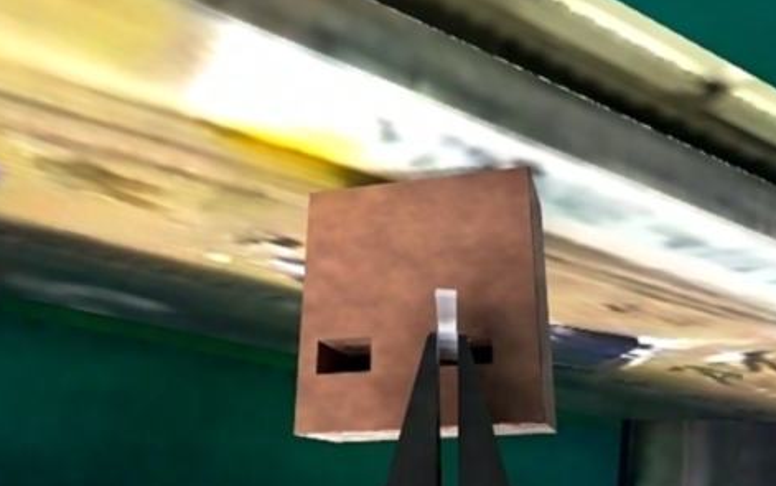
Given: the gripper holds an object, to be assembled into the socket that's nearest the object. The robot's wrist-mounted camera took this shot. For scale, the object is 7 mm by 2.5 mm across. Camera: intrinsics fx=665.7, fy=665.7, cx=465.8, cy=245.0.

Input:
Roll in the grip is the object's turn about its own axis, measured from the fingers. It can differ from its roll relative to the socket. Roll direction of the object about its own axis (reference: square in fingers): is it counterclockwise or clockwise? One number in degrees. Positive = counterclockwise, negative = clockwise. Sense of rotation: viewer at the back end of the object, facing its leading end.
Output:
-5
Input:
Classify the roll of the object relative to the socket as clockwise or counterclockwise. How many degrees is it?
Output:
5° clockwise
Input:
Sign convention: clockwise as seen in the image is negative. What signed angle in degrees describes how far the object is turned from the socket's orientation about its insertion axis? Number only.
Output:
-5
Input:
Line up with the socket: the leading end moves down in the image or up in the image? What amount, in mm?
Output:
1.9 mm up
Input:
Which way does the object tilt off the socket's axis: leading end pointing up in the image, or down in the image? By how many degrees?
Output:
5° down
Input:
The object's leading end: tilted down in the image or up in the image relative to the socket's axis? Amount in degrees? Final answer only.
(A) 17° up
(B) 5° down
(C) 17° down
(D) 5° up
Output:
B
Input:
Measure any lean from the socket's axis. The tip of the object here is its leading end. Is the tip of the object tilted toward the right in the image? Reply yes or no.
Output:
no
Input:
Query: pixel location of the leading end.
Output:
(448, 352)
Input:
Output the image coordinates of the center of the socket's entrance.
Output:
(462, 347)
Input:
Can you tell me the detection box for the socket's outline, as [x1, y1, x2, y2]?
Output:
[433, 327, 492, 367]
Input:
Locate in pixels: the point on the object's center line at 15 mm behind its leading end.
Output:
(447, 326)
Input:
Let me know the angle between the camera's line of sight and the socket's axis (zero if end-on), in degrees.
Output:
17
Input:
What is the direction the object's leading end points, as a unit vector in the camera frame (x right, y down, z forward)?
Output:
[-0.01, 0.43, 0.90]
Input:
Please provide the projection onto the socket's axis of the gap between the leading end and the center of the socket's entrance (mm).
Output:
4.4
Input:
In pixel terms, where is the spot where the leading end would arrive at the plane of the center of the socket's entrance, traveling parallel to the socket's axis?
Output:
(454, 357)
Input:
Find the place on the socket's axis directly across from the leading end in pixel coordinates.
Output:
(457, 342)
